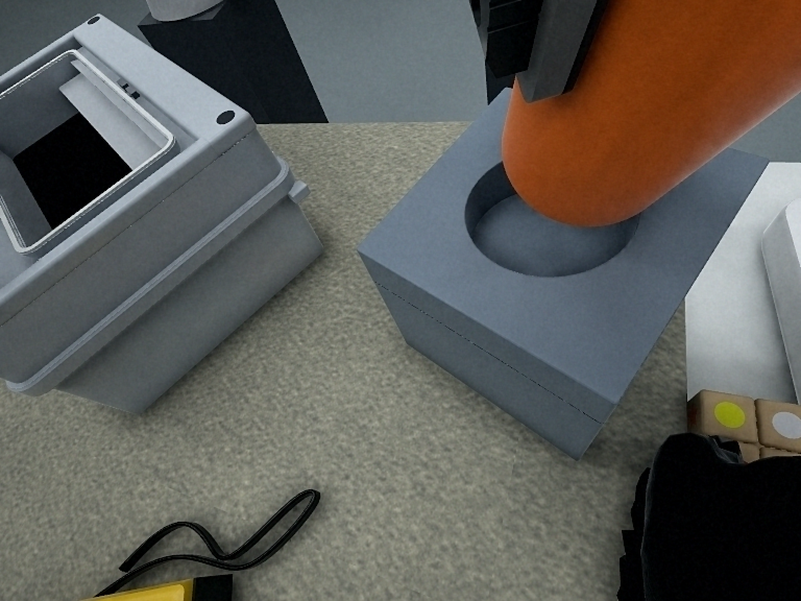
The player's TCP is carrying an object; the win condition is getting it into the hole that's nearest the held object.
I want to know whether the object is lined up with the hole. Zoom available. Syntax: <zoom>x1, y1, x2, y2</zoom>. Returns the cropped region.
<zoom>301, 0, 801, 500</zoom>
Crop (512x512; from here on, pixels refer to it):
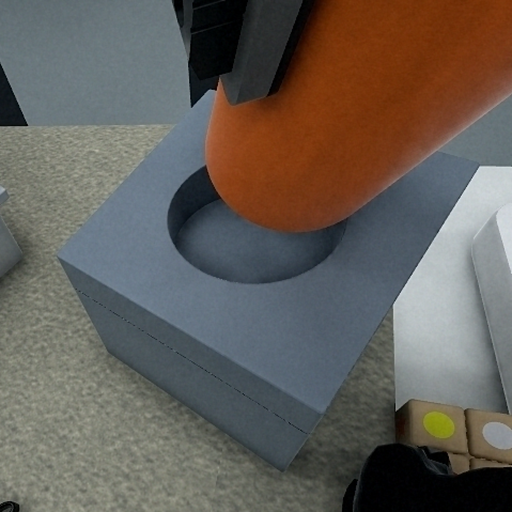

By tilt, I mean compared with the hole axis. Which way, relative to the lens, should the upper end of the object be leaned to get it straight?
Away from the lens

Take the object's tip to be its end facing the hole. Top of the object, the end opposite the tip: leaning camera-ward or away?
Camera-ward

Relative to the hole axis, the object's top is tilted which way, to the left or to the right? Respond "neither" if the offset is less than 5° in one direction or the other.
right

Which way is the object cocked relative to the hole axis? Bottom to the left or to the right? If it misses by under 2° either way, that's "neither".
left

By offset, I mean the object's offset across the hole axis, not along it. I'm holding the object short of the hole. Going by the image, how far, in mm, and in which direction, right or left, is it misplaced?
8.8 mm, right

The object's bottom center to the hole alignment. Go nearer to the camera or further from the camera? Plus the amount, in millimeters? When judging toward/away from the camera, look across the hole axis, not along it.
8.7 mm nearer

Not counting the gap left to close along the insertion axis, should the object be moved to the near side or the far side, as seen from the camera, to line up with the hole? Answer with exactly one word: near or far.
near
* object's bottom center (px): [292, 149]
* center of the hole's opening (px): [252, 211]
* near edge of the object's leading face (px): [275, 231]
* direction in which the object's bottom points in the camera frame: [0.12, 0.12, 0.99]
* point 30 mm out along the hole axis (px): [259, 132]
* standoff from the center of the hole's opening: 16.8 mm
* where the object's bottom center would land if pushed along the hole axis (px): [285, 191]
